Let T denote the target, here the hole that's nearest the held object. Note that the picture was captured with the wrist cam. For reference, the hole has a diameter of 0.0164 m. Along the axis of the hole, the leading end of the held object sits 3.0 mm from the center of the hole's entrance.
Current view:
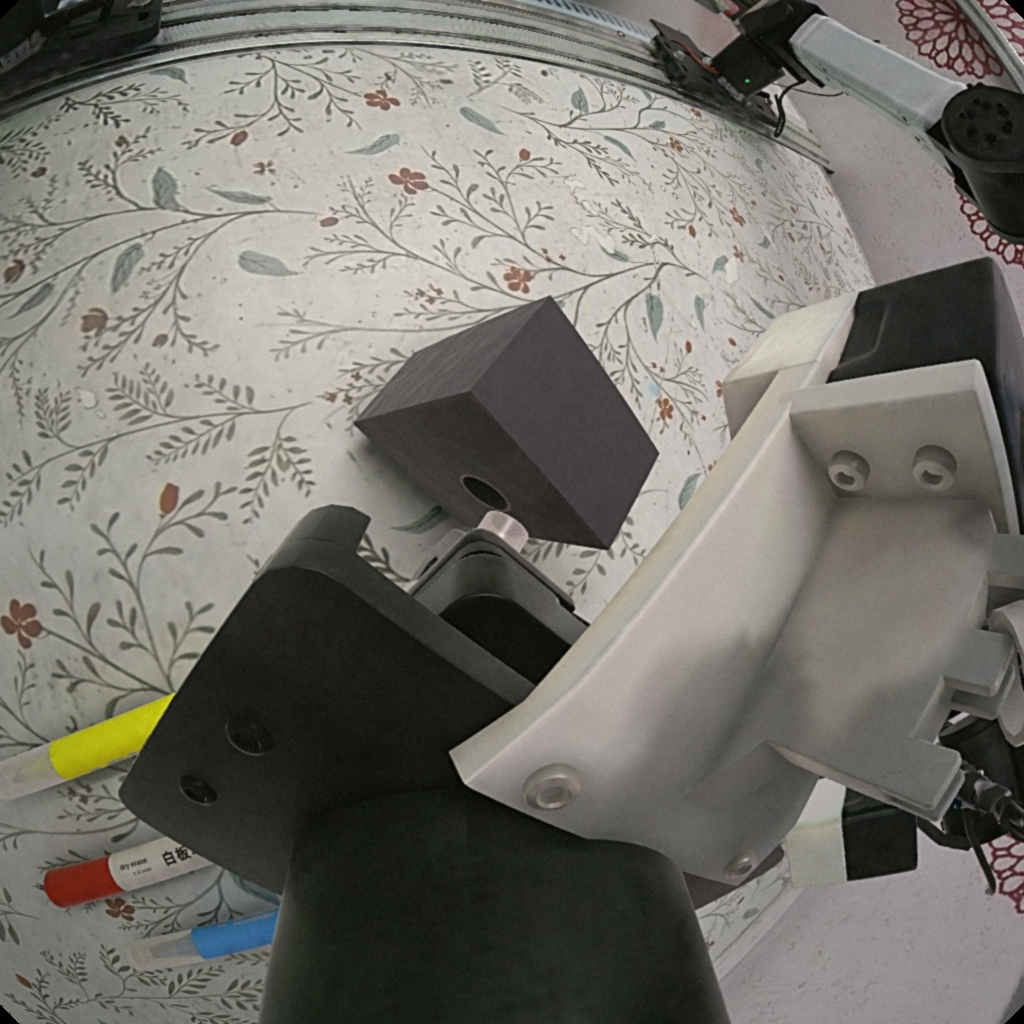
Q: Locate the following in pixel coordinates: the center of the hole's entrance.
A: [485, 493]
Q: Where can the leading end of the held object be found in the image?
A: [507, 526]
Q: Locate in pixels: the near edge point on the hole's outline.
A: [489, 485]
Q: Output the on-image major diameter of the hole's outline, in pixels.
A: 53 px
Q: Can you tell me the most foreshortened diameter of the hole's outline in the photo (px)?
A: 18 px
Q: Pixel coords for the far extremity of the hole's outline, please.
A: [481, 501]
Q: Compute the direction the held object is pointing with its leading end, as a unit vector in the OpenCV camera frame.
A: [0.49, -0.76, 0.43]
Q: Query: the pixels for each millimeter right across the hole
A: 3.3
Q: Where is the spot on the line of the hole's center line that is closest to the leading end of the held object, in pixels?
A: [479, 501]
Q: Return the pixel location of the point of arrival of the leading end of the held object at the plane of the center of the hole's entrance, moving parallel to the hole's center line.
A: [512, 518]
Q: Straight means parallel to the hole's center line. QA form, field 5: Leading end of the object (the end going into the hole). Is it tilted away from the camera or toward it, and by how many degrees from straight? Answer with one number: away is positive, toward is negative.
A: 6°
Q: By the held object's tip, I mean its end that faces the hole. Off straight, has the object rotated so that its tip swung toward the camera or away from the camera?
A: Away from the camera
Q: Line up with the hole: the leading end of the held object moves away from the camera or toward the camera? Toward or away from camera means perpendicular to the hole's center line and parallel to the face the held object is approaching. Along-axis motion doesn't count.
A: toward
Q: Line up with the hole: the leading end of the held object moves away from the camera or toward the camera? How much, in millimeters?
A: toward, 5.2 mm
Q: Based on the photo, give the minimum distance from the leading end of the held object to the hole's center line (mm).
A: 12.5 mm
